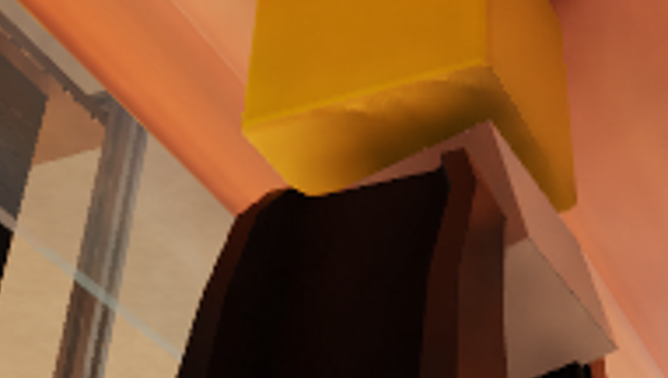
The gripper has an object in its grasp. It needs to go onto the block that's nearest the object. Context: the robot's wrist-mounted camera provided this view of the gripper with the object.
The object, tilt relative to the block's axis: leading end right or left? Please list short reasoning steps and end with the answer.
Leading end at (419, 238)
10 mm back along its center line: (440, 316)
If it were straight, that would be at (418, 320)
The difference has a component of 22.0 px right
At about 9.5 px/mm, that's 22.0 / 9.5 = 2.3 mm
Its back end leans asin(2.3 / 10) = 13° that way, so its leading end points left
So: Left

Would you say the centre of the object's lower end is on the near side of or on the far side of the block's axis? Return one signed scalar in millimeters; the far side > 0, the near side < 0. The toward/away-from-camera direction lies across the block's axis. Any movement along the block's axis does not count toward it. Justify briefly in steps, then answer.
Leading end at (419, 238), block at (414, 173)
Gap along the axis ≈ 6.6 mm
Pushed straight on, it lands at (419, 188)
Its miss has a component of 14.6 px to the far side
Scale that way ≈ 4.99 px/mm
Offset = 14.6 / 4.99 = 2.9 mm
So: 2.9

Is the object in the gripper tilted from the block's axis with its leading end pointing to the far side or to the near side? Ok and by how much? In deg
2 degrees to the far side

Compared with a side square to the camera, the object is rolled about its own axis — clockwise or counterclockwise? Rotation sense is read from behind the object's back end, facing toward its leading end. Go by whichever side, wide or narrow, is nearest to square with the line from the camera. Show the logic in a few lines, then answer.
Across its leading end, its midline runs from (305, 290) to (537, 184)
Square to the camera, that would run from (292, 273) to (545, 203)
So it's rolled about 16° counterclockwise
So: Counterclockwise
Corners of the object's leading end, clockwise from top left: (240, 235), (489, 118), (578, 241), (361, 337)
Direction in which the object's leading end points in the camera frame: [-0.22, -0.72, 0.66]
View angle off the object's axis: 58 degrees
